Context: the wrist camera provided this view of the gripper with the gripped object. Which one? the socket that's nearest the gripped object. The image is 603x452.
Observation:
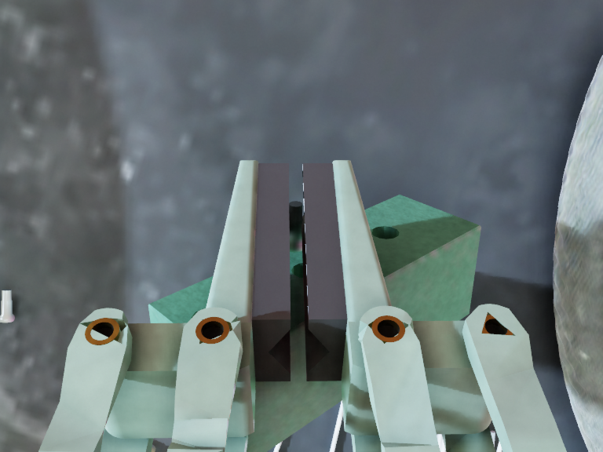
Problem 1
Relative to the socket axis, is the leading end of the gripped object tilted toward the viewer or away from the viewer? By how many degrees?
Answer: 0 degrees

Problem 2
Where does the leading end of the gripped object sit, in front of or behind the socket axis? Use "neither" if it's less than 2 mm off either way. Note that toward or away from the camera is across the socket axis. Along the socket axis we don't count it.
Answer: Behind

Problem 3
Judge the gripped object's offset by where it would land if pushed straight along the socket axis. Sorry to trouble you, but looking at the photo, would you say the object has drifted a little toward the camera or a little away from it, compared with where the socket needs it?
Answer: away

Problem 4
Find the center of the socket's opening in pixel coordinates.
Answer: x=307, y=270

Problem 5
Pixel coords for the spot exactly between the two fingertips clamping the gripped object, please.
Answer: x=295, y=200

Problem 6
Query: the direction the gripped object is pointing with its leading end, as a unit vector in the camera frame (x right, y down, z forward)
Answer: [-0.03, 0.89, 0.46]

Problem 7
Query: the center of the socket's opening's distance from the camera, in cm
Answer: 17.2 cm

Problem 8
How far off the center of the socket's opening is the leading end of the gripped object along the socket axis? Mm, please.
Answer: 3.9 mm

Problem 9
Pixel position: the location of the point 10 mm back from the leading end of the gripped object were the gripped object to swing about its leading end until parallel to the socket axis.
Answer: x=294, y=215

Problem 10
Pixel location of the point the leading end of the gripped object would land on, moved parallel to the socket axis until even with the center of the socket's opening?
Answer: x=294, y=260
